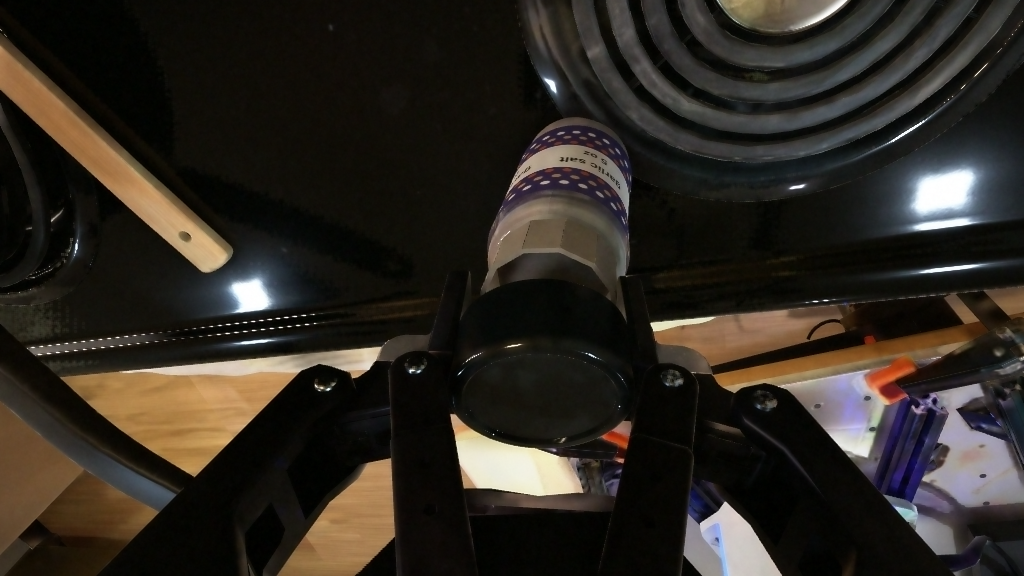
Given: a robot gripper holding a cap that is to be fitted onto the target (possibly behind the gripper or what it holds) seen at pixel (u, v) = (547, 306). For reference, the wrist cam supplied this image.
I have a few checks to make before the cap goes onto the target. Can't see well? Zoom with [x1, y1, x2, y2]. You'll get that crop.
[450, 190, 720, 460]
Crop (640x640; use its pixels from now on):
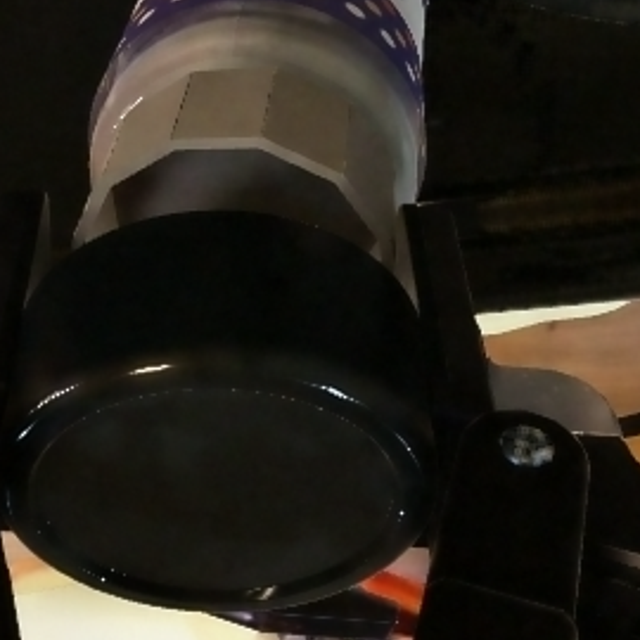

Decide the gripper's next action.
Swing the cap's back end 7.0 degrees left and 9.2 degrees to the near side, pivoting on its leading end. Shift the cap 1 mm left. Then push it straight on.

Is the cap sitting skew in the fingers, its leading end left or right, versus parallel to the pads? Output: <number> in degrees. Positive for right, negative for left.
+0.4
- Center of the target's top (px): (231, 277)
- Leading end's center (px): (222, 347)
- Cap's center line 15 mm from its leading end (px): (217, 457)
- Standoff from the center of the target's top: 13 mm
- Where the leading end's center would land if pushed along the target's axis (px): (235, 281)
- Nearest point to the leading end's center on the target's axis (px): (217, 343)
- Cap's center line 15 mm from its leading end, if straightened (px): (203, 439)
